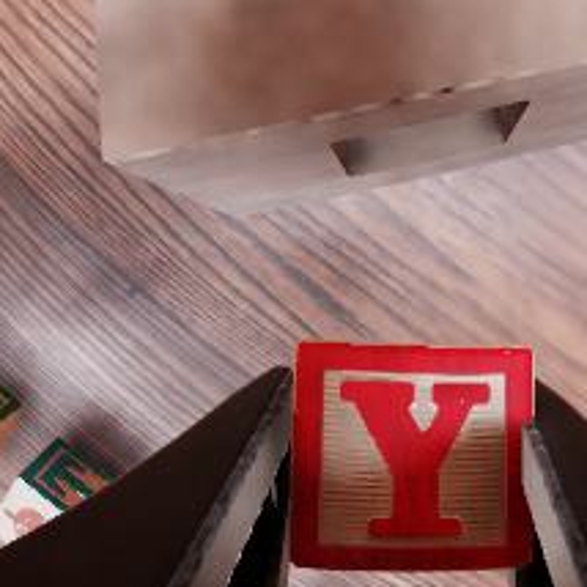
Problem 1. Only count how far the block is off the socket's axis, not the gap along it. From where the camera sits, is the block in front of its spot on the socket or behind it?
in front

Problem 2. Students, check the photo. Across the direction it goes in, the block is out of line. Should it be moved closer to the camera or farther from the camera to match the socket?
Farther

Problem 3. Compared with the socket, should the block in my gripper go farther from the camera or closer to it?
It should go farther from the camera.

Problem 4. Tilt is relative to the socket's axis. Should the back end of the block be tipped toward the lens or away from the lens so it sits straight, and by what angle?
Away from the lens, 8.3°

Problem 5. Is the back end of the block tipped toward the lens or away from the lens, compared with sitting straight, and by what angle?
Toward the lens, 8.3°

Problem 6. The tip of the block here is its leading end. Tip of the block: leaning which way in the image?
Right

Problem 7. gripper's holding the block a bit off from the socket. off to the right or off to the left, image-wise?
to the left

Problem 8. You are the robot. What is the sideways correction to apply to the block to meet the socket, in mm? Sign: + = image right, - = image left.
+10 mm
